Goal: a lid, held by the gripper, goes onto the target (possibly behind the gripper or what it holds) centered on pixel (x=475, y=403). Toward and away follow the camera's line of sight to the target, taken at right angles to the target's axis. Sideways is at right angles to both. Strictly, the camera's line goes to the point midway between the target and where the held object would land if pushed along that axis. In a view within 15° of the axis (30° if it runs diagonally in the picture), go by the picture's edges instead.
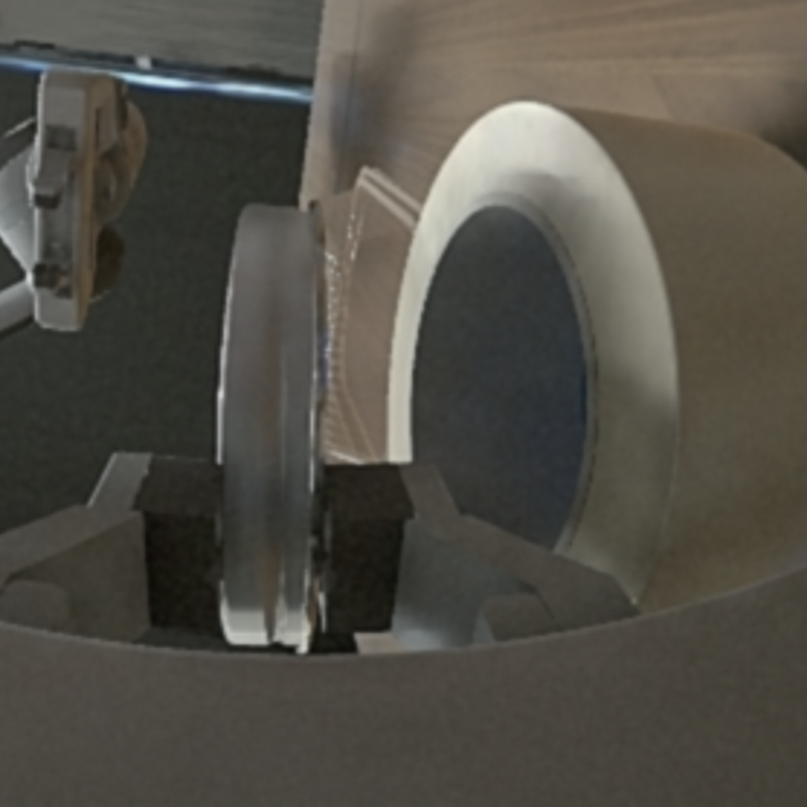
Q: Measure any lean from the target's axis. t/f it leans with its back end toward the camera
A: false
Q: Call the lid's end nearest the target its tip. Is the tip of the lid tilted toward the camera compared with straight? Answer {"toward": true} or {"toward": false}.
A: {"toward": true}
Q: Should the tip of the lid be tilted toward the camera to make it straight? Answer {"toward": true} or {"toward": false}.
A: {"toward": false}
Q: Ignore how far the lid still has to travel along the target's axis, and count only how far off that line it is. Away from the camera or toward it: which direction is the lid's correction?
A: Toward the camera.
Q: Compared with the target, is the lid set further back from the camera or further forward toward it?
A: Further back
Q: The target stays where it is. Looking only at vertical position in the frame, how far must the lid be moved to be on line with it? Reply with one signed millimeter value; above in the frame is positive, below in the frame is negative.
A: +4.7 mm
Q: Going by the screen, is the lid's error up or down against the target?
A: The error is down on the screen.
